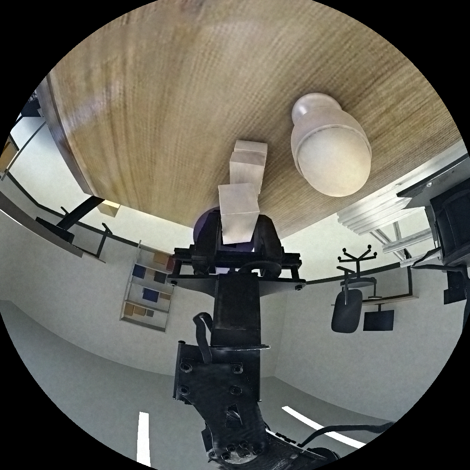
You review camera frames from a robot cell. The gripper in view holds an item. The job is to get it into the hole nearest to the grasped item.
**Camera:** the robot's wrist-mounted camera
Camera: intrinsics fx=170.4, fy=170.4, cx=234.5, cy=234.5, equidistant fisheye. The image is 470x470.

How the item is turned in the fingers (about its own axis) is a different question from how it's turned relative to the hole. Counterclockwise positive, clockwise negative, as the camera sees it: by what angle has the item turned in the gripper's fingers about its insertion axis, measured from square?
9°
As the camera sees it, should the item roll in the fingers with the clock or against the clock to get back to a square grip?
with the clock
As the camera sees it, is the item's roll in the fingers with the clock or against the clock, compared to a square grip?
against the clock
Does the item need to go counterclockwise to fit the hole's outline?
No
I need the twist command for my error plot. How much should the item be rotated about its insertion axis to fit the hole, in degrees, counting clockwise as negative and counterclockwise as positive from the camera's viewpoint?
-18°
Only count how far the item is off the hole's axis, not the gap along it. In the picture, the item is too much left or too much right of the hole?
Too much right
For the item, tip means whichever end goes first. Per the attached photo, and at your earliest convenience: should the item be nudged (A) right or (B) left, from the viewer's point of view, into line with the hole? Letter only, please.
B
